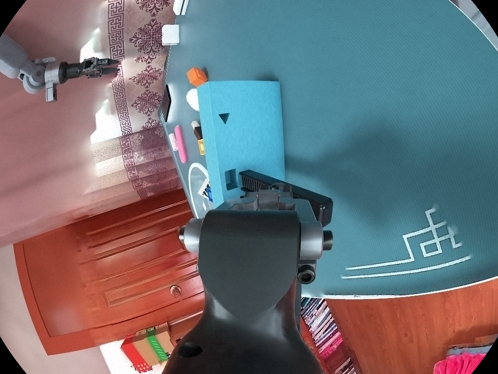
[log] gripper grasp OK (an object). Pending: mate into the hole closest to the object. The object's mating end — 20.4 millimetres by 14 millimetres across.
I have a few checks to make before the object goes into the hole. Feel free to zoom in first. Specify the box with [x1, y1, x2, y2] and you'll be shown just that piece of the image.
[190, 120, 290, 220]
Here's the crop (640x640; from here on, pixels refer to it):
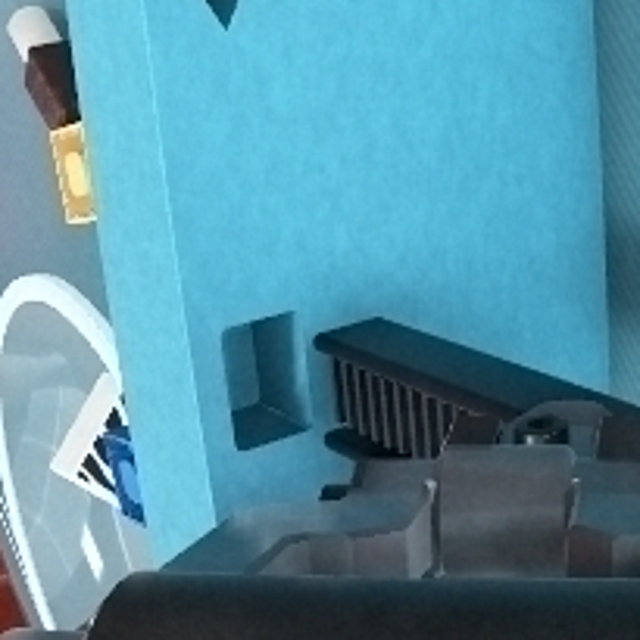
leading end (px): [350, 381]
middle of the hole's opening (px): [268, 381]
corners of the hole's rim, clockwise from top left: [219, 330], [300, 308], [314, 428], [236, 454]
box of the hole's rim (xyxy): [219, 308, 314, 454]
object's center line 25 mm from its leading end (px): [441, 419]
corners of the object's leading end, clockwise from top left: [308, 333], [379, 313], [389, 426], [321, 449]
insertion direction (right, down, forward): [-0.56, -0.26, 0.79]
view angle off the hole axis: 33°
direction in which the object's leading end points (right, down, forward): [-0.57, -0.26, 0.78]
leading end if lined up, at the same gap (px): [273, 383]

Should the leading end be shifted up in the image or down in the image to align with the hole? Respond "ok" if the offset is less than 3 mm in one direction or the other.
down

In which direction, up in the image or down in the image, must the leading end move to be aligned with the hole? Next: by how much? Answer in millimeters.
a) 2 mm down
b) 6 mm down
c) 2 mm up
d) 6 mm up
b

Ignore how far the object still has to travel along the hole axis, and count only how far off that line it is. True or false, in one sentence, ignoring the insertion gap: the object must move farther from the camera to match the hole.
False, it must not move farther from the camera.

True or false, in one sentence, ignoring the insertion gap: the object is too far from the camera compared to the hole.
True, it is too far from the camera.

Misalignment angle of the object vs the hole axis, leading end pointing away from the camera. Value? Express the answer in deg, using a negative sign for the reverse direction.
-1
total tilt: 1°
